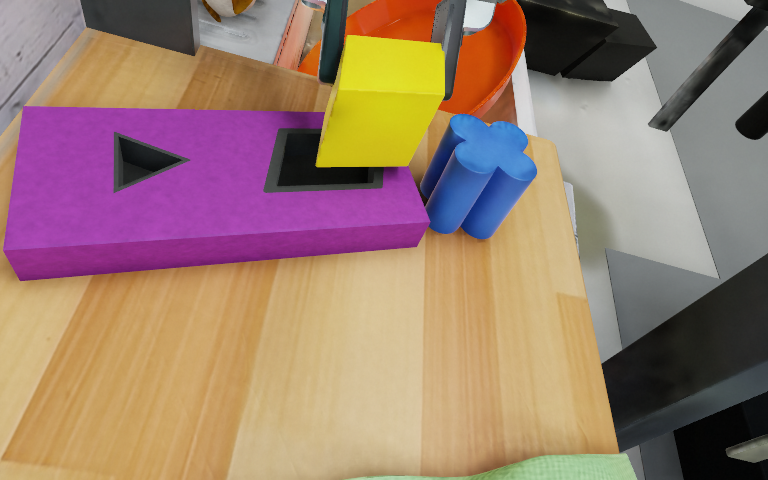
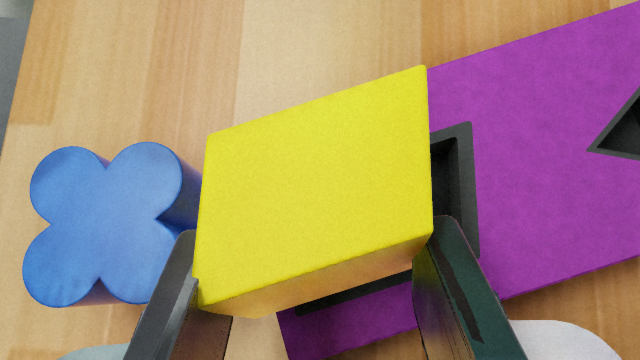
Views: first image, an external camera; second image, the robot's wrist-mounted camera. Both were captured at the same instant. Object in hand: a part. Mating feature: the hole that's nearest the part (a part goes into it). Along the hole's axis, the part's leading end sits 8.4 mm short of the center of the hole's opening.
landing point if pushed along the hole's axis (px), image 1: (361, 155)
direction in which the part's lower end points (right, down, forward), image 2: [0.12, 0.30, 0.95]
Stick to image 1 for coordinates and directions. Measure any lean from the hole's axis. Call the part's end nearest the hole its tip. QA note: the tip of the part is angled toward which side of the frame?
Left
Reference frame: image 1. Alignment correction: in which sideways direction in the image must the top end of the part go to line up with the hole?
Left
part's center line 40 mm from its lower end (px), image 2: (312, 182)
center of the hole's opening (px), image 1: (330, 158)
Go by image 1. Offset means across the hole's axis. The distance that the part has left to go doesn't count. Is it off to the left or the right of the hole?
right
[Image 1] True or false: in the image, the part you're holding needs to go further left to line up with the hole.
True
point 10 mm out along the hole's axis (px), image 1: (334, 140)
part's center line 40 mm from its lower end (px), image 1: (396, 64)
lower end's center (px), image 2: (334, 232)
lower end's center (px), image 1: (365, 141)
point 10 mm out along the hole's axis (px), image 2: (388, 208)
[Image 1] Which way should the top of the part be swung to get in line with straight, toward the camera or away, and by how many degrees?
Away from the camera, 3°
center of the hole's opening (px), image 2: (386, 215)
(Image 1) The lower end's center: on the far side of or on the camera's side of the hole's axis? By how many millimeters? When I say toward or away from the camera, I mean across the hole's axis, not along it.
far side, 7.0 mm
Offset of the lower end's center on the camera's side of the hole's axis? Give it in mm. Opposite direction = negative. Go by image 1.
-7.0
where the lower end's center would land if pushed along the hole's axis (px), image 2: (336, 236)
